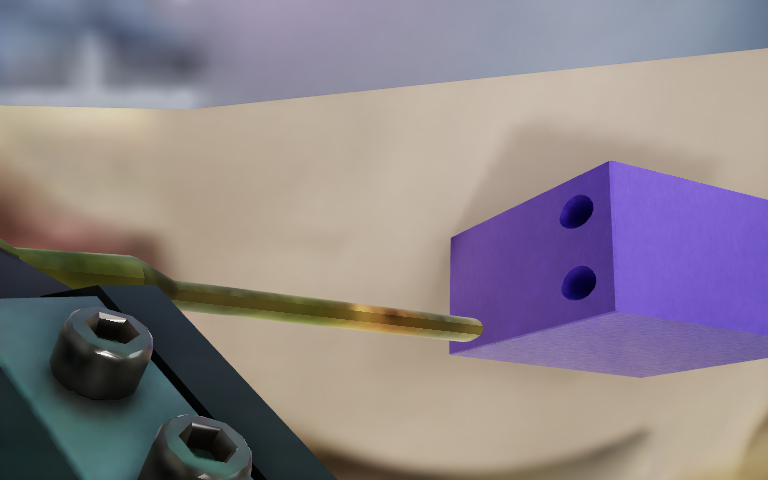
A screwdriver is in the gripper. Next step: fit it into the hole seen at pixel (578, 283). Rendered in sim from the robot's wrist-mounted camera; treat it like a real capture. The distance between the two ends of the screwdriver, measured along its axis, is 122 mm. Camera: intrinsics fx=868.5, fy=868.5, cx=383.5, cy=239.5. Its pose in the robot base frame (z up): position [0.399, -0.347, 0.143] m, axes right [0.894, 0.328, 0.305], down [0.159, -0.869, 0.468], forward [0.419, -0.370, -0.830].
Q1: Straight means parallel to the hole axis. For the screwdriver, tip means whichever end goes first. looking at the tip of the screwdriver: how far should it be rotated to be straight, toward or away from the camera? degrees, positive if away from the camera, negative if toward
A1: -13°
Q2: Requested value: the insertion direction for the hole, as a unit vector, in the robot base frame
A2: [1.00, 0.00, 0.00]
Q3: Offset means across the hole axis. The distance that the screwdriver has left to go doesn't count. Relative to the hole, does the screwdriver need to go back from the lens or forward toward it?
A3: Back from the lens, 4.2 mm.
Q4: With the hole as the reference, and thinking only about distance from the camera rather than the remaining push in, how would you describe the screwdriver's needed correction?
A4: Further from the camera
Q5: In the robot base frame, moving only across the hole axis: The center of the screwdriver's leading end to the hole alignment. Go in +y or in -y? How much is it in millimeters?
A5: +y, 6.5 mm
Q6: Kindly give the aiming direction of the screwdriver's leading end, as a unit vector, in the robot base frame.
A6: [0.98, -0.10, -0.19]
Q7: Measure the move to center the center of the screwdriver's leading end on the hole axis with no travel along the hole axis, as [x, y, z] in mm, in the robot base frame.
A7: [0.0, 6.5, -8.1]
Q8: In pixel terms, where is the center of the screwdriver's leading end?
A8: (468, 330)
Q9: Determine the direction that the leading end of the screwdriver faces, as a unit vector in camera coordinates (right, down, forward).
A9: [0.78, 0.16, 0.61]
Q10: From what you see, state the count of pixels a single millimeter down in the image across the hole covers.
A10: 6.3
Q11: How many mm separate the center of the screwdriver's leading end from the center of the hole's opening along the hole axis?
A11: 21.3 mm
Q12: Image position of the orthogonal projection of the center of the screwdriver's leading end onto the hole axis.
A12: (463, 263)
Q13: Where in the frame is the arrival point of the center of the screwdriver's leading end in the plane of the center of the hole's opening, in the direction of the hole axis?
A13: (586, 346)
